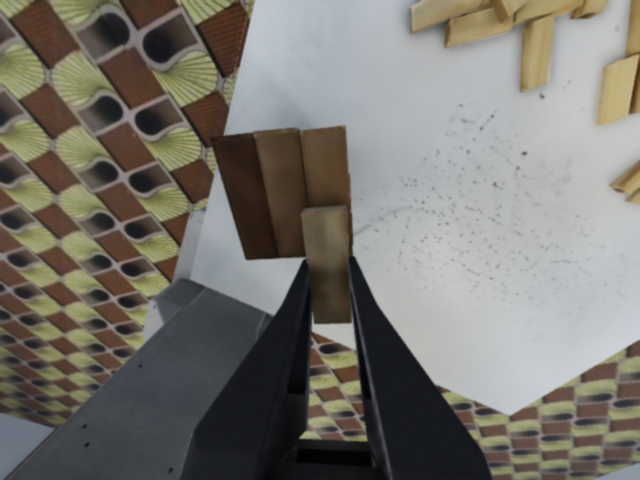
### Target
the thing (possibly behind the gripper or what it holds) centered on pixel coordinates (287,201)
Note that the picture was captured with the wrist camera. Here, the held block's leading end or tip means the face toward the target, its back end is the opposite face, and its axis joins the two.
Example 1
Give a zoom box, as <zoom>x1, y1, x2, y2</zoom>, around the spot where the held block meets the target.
<zoom>140, 30, 480, 370</zoom>
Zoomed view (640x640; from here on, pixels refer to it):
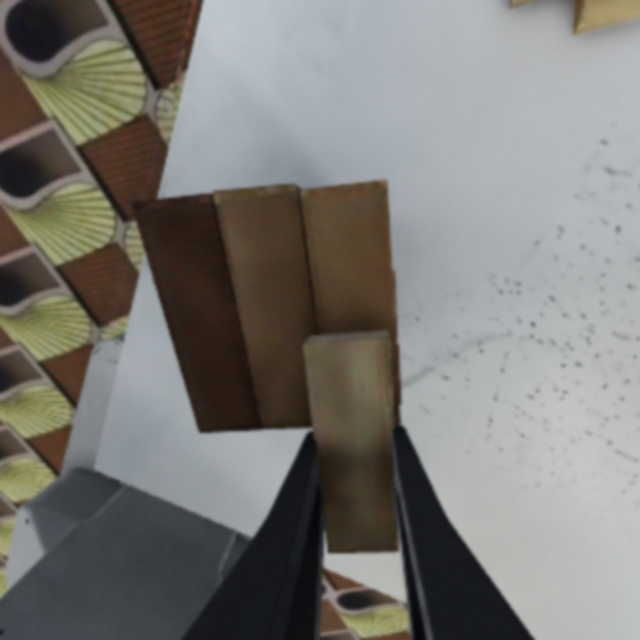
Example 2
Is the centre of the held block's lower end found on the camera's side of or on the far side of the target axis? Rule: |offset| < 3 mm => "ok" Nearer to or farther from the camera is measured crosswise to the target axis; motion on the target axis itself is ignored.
Far side
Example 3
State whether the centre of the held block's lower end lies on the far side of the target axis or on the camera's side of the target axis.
Far side
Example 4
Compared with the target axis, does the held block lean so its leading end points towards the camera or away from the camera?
Away
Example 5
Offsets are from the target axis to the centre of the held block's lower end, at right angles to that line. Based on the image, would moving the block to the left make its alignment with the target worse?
No
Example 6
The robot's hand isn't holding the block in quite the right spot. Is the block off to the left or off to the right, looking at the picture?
It's off to the right.
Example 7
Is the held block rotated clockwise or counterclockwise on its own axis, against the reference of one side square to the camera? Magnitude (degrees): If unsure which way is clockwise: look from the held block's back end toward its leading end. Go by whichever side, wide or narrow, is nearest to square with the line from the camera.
6.6 degrees counterclockwise
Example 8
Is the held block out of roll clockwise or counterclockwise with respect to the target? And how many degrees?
1.4 degrees clockwise
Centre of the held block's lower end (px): [357, 438]
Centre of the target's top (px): [277, 323]
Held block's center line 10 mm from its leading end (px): [356, 454]
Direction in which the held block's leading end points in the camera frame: [0.07, -0.33, 0.94]
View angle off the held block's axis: 25.9 degrees
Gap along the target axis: 5.4 mm
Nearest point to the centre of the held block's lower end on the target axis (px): [273, 327]
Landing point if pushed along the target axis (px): [357, 430]
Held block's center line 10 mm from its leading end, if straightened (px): [356, 456]
